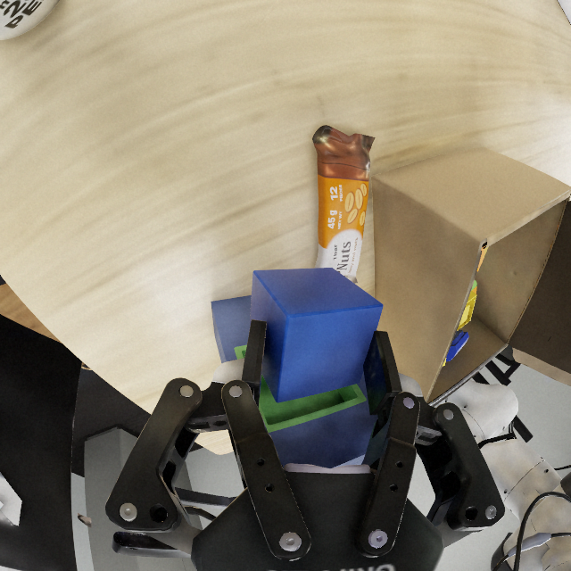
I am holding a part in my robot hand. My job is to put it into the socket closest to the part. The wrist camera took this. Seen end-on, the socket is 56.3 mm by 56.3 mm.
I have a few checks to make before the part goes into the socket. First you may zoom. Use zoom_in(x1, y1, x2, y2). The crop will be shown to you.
zoom_in(170, 230, 390, 450)
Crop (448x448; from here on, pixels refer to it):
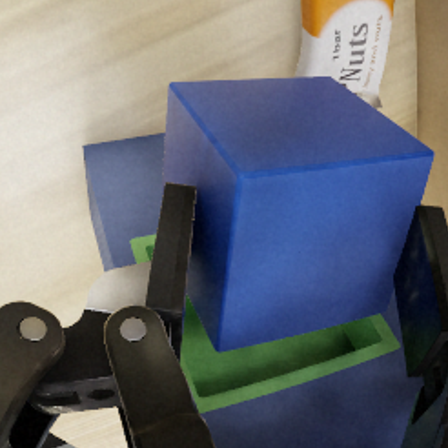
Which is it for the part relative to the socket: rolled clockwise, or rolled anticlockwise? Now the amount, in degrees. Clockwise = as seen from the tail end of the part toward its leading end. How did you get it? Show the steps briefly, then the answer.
Across its leading end, its midline runs from (183, 289) to (342, 260)
Matched to the socket, that would run from (183, 289) to (342, 261)
So it's rolled about 0°
So: 0 degrees
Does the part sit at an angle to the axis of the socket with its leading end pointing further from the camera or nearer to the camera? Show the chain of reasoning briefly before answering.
If it were straight, the part would be seen about 39° from end-on
It's seen about 52° from end-on
Its tail end leans 52 - 39 = 13° further from the camera, so its leading end points nearer to the camera
So: nearer
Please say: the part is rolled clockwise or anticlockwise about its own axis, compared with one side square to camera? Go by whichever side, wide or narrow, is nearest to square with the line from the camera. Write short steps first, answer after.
Across its leading end, its midline runs from (183, 289) to (342, 260)
Square to the camera, that would run from (181, 259) to (354, 289)
So it's rolled about 31° anticlockwise
So: anticlockwise
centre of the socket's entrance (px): (259, 294)
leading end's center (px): (267, 275)
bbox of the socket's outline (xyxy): [144, 212, 383, 398]
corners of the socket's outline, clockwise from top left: (144, 246), (303, 212), (383, 341), (199, 398)
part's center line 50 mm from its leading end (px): (294, 117)
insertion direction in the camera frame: [-0.08, 0.81, 0.58]
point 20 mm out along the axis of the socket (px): (267, 251)
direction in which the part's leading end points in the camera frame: [-0.11, 0.91, 0.39]
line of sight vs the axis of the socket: 37 degrees
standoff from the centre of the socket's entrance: 9.9 mm
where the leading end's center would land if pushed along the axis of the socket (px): (263, 295)
